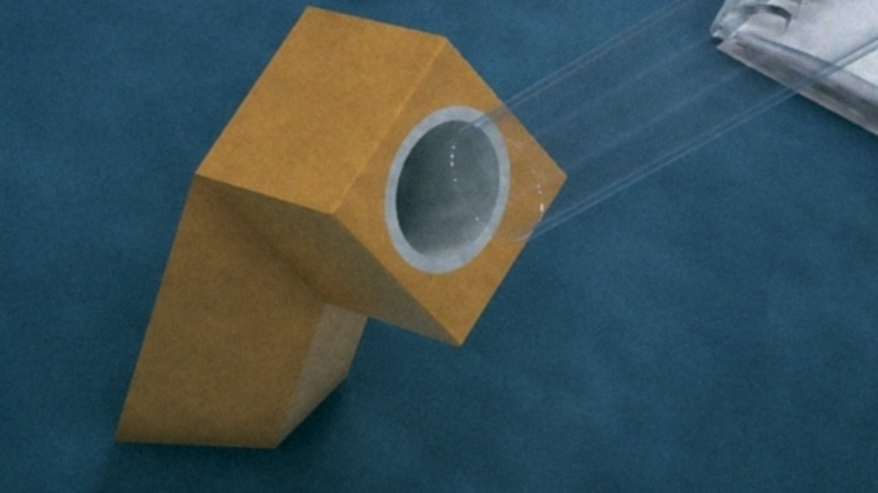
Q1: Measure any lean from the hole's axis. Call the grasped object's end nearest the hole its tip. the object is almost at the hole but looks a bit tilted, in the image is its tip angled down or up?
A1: its tip is angled down.

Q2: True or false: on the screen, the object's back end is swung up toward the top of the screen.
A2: True

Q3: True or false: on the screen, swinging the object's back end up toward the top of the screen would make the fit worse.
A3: True

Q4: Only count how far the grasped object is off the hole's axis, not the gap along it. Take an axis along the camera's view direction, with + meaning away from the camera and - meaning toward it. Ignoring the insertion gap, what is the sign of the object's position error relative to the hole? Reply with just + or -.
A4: +

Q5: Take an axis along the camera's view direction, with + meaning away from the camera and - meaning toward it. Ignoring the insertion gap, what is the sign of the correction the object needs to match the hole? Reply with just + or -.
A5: -

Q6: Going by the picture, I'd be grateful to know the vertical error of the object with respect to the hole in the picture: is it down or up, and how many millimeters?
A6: Up, 3 mm
